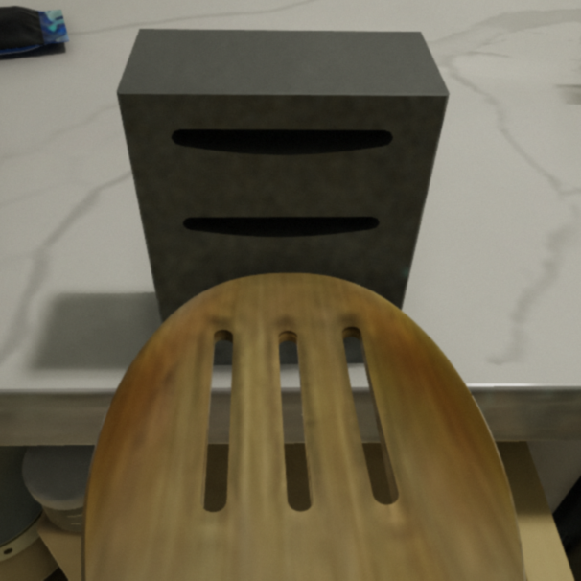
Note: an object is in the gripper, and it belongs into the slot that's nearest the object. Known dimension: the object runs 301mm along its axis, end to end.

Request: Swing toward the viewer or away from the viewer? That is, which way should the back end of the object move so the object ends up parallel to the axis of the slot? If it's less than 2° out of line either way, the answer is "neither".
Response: Away
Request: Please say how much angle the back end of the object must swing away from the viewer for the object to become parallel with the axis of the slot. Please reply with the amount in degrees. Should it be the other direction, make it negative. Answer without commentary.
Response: +9.9
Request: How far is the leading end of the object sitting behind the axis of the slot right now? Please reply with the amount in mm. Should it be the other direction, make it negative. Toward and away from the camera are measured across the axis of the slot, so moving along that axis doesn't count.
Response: 0
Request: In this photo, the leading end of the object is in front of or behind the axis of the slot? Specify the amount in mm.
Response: 0 mm
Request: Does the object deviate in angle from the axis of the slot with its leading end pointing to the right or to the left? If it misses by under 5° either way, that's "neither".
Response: neither
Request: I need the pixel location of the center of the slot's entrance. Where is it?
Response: [281, 227]
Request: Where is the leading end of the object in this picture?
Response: [284, 275]
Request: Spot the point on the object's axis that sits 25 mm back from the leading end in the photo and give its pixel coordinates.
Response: [290, 351]
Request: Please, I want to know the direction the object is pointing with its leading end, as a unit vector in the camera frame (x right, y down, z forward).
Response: [-0.06, -0.56, 0.83]
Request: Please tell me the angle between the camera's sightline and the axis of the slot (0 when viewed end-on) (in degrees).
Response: 39.6
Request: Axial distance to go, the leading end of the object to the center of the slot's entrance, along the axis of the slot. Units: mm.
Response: 16 mm
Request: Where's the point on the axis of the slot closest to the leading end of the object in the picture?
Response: [283, 274]
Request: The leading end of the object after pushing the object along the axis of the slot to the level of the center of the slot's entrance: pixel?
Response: [282, 228]
